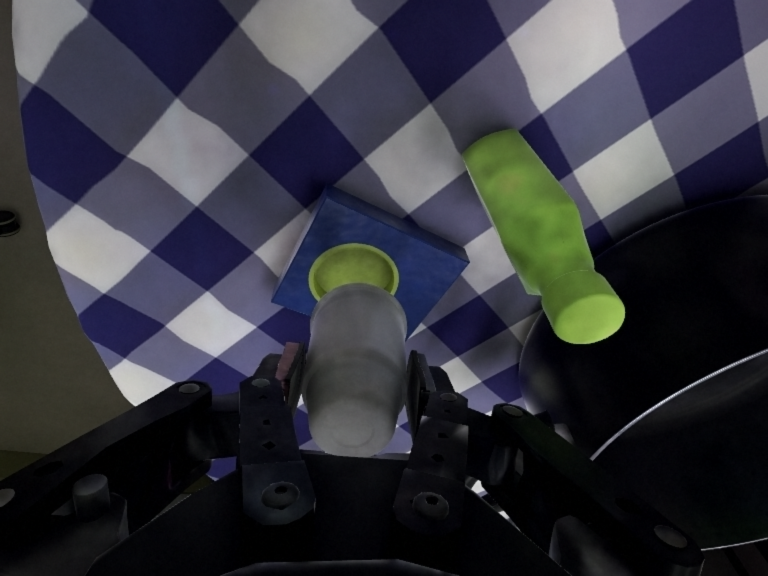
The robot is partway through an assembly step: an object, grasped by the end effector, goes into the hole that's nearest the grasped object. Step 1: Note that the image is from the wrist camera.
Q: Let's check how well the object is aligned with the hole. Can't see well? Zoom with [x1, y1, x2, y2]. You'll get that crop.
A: [100, 100, 570, 570]
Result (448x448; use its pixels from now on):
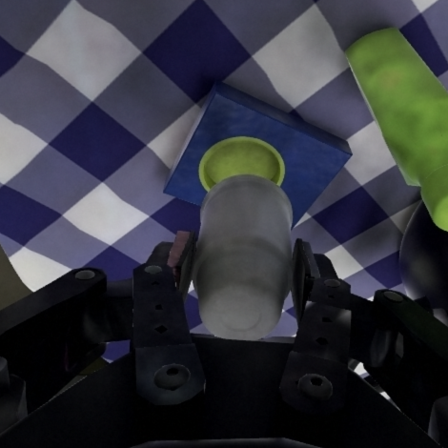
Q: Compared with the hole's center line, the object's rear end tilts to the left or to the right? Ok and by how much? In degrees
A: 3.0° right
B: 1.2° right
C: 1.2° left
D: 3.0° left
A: D
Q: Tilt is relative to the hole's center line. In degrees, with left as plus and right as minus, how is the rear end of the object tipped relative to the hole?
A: +3.0°
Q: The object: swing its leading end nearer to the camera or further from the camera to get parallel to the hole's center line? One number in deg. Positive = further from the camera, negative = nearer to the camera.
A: -14.7
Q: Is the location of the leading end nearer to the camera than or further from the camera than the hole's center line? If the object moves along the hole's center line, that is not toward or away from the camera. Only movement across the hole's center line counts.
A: Nearer
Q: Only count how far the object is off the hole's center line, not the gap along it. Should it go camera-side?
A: No.
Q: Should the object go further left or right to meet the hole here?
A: left
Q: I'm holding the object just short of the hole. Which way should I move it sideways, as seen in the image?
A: Left.
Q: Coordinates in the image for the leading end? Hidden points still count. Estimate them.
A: (246, 215)
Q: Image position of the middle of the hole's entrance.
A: (242, 172)
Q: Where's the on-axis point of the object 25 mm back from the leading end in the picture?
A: (244, 243)
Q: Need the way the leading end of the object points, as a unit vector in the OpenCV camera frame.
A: [-0.02, -0.40, 0.91]
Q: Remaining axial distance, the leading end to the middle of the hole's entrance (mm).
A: 52.7 mm
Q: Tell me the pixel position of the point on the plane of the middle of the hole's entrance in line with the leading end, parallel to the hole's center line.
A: (244, 155)
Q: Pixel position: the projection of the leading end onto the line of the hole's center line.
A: (244, 234)
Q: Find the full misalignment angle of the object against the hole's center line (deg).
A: 15.0
